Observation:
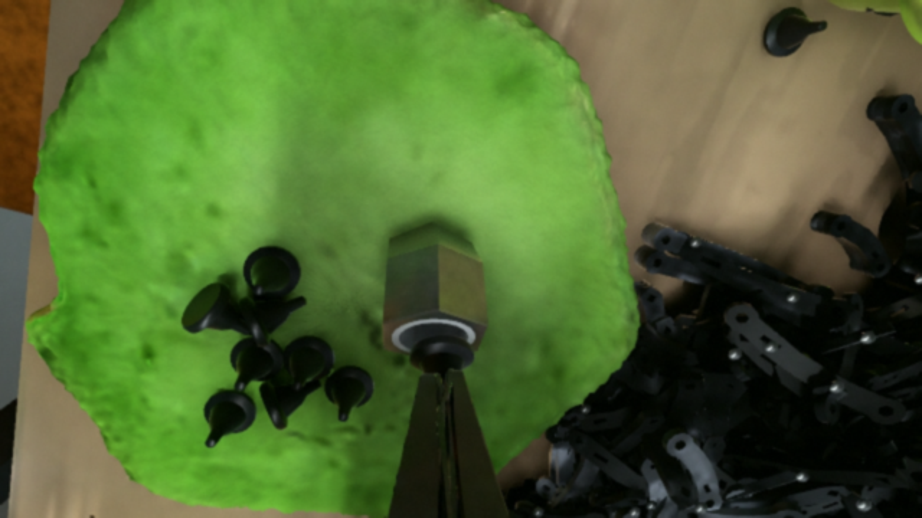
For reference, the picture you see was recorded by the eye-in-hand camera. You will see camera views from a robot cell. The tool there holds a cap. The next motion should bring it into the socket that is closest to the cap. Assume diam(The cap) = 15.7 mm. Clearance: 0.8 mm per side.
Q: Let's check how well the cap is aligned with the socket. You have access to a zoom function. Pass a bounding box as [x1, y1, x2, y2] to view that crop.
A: [370, 290, 520, 440]
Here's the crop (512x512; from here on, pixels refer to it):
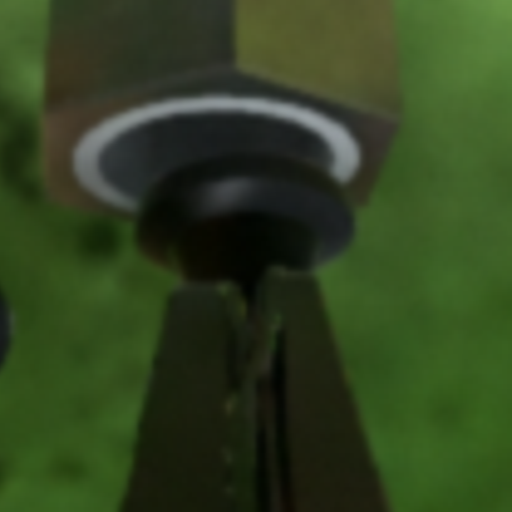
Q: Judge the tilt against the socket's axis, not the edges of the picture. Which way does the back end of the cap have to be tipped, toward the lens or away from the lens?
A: Away from the lens
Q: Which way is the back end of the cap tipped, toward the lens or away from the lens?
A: Toward the lens
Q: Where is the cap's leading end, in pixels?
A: (244, 200)
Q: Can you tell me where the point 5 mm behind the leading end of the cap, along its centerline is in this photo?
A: (246, 264)
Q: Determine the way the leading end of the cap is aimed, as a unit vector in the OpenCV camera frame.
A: [-0.05, -0.76, 0.65]
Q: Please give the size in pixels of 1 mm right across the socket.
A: 13.7
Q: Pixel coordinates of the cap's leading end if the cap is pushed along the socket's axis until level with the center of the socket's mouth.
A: (243, 164)
